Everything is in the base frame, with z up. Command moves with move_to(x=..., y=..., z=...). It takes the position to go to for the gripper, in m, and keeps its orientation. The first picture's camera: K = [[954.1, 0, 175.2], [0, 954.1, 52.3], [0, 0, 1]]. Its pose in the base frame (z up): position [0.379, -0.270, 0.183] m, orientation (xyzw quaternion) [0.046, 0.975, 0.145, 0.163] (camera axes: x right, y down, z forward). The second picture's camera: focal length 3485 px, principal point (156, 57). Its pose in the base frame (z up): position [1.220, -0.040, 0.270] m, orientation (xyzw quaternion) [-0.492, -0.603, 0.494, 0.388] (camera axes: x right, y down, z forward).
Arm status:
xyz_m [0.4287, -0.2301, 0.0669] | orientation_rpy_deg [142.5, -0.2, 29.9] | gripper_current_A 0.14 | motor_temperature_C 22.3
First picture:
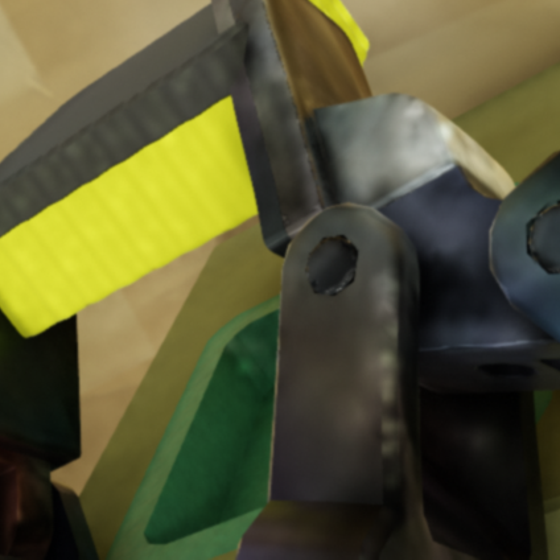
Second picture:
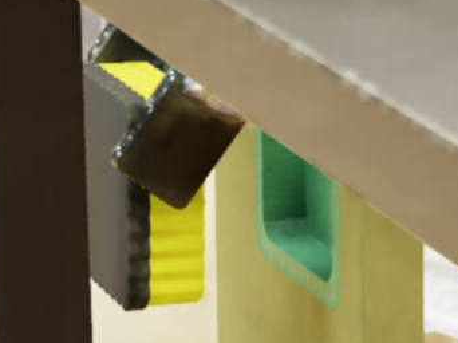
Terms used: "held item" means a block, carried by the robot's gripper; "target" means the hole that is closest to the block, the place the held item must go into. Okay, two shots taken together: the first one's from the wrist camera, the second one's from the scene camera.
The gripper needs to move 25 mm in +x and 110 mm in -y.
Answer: move_to(x=0.4537, y=-0.3401, z=0.0669)

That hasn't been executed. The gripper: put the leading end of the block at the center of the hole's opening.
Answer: move_to(x=0.4129, y=-0.2033, z=0.0695)

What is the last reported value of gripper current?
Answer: 0.14 A
